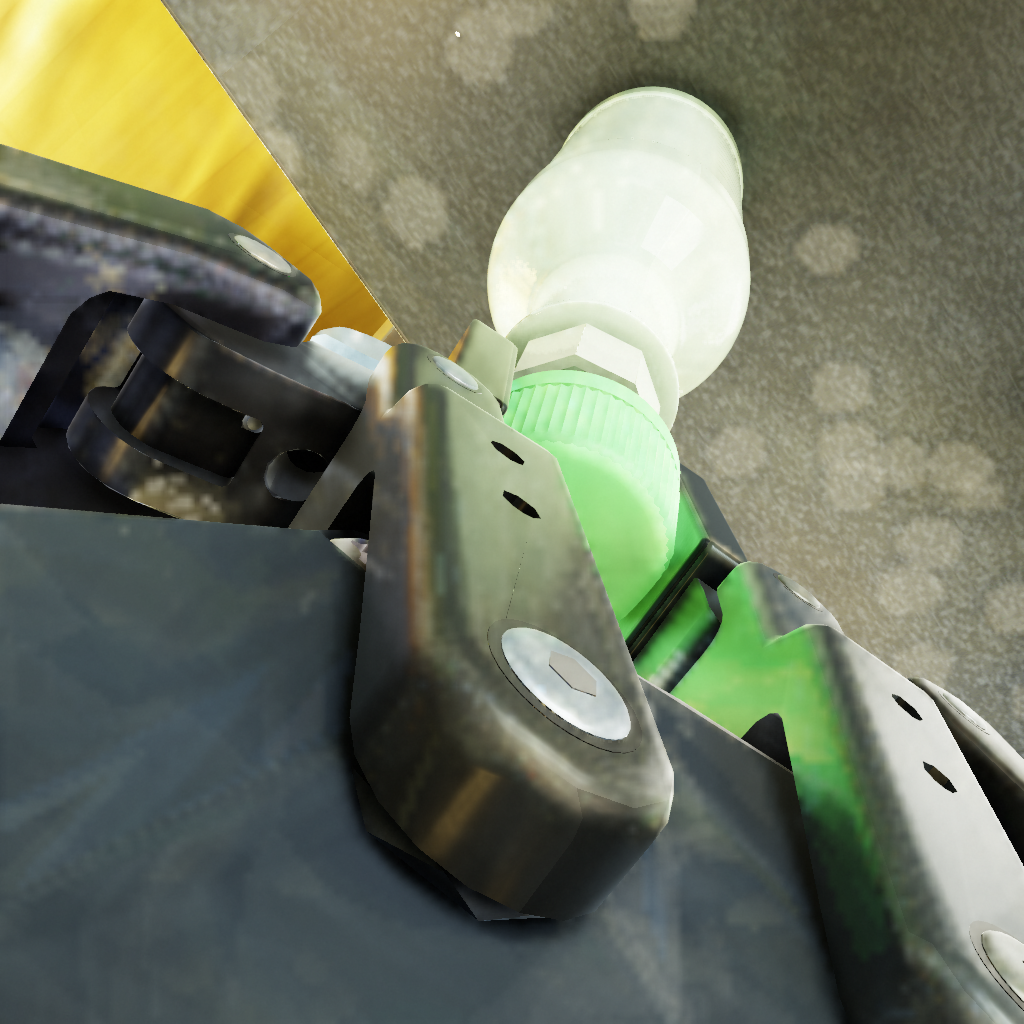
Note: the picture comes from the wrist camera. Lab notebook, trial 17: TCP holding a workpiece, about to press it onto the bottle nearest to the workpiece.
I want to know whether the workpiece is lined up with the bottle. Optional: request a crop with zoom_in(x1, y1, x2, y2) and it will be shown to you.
zoom_in(380, 240, 770, 630)
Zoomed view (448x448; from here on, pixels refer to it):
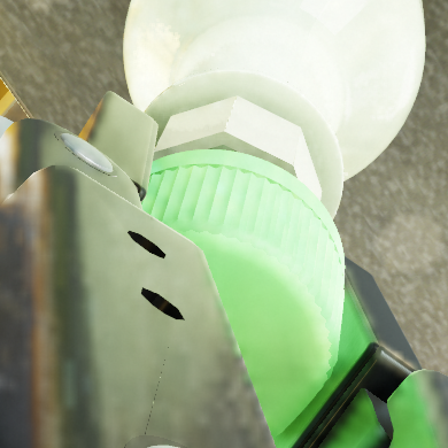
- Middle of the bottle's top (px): (218, 223)
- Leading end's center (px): (216, 264)
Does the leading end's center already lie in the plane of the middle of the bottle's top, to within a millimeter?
No
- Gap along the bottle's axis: 9.9 mm
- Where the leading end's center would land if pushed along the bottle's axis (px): (227, 225)
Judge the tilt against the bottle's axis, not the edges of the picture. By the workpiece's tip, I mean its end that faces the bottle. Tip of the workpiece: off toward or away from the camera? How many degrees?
Toward, 5°
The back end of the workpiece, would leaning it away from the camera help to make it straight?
No
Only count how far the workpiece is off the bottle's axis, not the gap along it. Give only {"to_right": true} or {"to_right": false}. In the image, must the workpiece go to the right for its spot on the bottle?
{"to_right": false}
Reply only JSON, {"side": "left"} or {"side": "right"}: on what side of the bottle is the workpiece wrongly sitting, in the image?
{"side": "right"}
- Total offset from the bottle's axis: 1.0 mm
